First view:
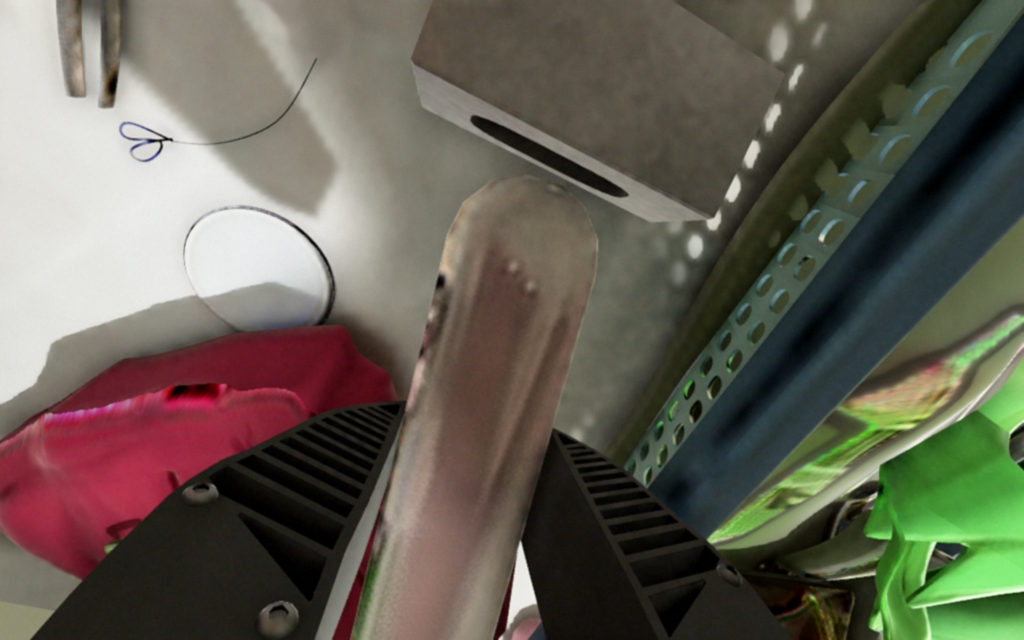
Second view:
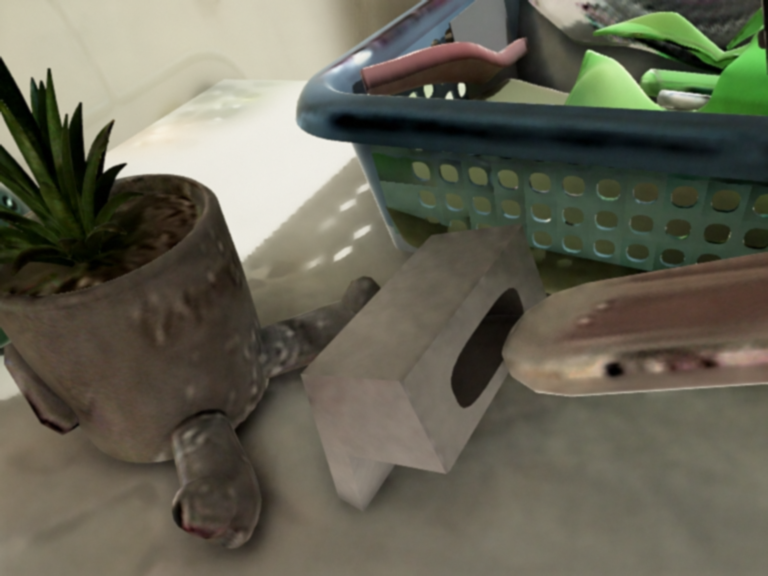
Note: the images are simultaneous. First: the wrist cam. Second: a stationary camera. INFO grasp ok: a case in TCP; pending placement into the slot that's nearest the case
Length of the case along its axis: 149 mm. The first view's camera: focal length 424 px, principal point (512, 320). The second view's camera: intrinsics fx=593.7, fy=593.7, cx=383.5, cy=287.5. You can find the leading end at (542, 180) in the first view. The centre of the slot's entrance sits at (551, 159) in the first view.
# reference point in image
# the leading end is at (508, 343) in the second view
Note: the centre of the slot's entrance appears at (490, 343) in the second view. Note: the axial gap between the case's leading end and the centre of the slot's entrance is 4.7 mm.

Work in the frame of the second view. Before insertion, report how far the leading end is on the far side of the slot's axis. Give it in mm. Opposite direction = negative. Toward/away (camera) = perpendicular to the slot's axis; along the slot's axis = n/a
0.1
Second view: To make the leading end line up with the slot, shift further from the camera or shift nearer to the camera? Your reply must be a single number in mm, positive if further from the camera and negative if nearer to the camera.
-0.1
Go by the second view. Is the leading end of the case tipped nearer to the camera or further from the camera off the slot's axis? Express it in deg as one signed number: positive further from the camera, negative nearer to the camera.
-5
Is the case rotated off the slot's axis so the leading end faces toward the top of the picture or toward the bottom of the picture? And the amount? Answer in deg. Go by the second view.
7° down
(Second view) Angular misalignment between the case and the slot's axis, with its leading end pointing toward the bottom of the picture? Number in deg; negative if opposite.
7
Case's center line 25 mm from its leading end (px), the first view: (513, 293)
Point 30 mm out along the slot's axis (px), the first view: (495, 289)
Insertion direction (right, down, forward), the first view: [0.40, -0.91, -0.13]
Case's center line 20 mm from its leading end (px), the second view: (597, 332)
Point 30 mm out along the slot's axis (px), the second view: (620, 345)
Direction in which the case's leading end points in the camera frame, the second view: [-0.81, 0.17, 0.57]
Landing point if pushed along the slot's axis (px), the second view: (490, 343)
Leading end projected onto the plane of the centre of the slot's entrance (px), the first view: (551, 159)
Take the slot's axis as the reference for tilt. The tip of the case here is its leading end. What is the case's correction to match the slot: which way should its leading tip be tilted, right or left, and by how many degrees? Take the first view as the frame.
Right, 9 degrees
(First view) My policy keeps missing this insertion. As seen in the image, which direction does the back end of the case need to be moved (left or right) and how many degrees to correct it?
Left, 9 degrees
